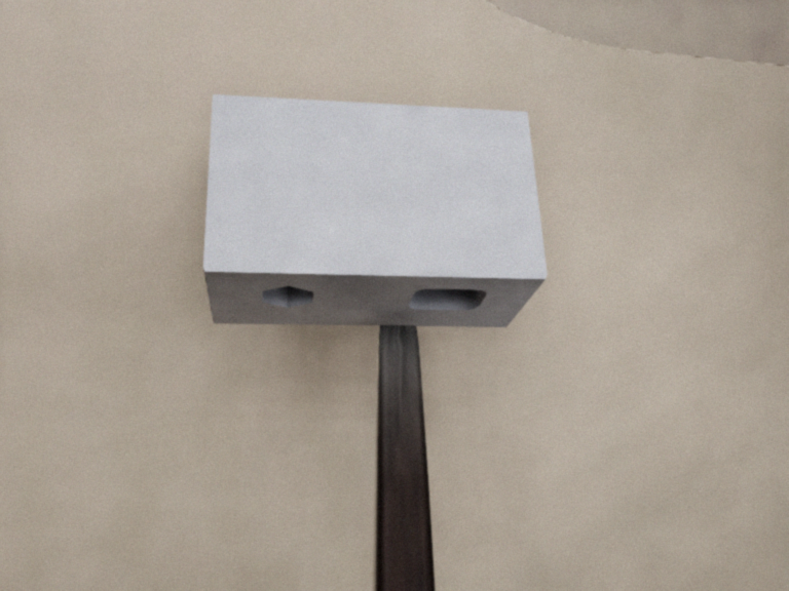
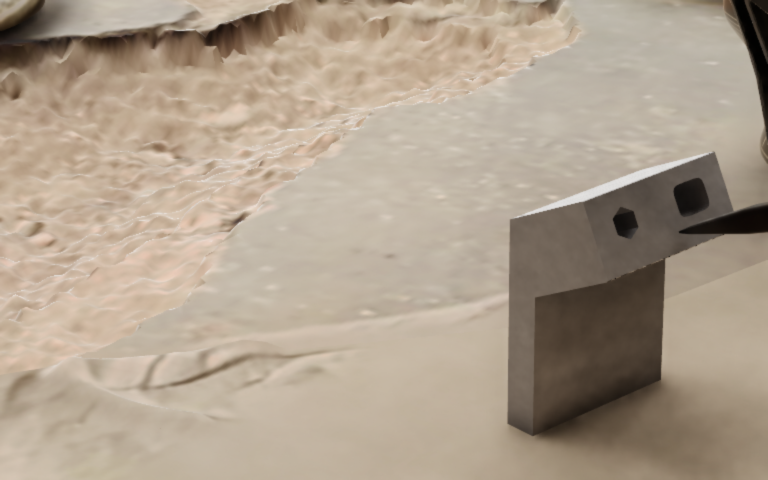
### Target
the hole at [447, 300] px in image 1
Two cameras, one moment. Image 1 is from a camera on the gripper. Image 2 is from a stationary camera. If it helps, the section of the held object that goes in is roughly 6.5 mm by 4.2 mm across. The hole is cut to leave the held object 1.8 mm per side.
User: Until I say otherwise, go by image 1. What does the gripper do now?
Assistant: Tilt the held object's back end 3 degrees nearer to the camera, pivoting on its leading end. Move the held object 7.1 mm to the right and 5.0 mm nearer to the camera. Then slide it straight in.

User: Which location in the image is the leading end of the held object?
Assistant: (398, 325)

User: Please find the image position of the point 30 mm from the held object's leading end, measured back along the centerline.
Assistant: (402, 545)

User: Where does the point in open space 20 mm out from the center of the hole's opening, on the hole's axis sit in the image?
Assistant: (457, 444)

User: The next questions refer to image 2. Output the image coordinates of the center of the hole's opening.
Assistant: (691, 197)

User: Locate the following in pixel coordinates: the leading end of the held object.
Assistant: (686, 229)

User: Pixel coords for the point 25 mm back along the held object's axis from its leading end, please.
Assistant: (762, 217)

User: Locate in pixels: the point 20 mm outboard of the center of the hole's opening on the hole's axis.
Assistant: (751, 183)

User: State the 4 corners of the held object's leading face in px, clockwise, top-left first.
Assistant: (677, 230), (694, 223), (695, 228), (679, 235)

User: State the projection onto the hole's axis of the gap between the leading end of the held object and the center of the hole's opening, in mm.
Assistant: 1.6 mm

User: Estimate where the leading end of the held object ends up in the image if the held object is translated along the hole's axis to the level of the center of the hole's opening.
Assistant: (682, 230)

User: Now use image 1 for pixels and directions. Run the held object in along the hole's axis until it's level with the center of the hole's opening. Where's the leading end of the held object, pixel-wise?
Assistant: (397, 315)

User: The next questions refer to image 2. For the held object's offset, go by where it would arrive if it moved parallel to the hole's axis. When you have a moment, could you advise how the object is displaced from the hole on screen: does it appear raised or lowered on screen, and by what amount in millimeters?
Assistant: Lowered, 6.9 mm

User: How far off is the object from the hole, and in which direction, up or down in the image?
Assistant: 6.9 mm down
